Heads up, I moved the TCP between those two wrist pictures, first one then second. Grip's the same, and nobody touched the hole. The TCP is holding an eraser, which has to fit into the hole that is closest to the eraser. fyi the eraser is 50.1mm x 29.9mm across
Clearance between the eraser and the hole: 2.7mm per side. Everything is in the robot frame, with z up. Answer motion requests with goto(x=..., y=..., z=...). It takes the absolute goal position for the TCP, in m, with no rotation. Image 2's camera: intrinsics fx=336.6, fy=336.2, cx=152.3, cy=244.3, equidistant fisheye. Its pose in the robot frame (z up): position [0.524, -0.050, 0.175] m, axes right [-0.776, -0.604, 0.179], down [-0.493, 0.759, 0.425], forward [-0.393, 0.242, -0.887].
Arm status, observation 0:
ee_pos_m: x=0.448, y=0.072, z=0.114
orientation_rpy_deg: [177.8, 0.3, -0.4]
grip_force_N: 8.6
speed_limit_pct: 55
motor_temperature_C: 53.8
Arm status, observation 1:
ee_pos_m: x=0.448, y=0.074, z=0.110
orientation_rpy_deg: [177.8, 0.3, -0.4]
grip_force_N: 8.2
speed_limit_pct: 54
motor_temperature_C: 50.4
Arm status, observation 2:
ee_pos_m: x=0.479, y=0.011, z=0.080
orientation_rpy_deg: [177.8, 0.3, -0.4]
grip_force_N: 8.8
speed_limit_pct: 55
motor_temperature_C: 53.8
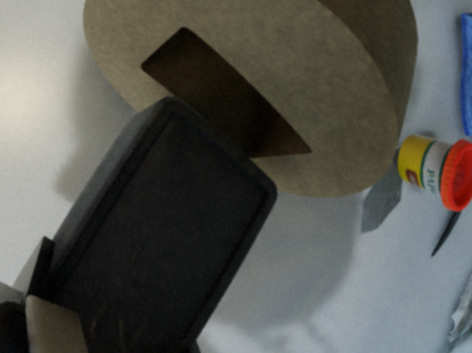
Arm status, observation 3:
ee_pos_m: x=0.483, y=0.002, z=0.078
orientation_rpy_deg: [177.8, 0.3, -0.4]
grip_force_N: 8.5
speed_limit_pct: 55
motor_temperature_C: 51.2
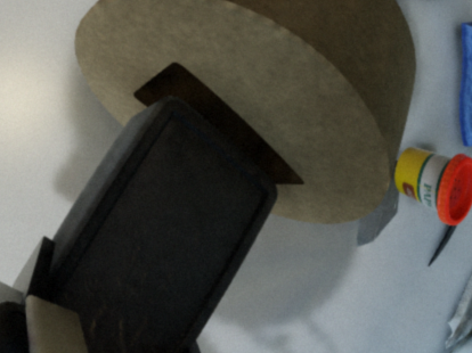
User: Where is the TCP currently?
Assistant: x=0.483, y=0.002, z=0.078
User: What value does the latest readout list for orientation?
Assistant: [177.8, 0.3, -0.4]
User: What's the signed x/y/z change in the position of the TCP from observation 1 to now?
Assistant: x=0.035, y=-0.072, z=-0.032
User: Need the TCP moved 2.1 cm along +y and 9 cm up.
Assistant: goto(x=0.483, y=0.023, z=0.168)
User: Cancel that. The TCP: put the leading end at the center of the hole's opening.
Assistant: goto(x=0.485, y=-0.002, z=0.082)
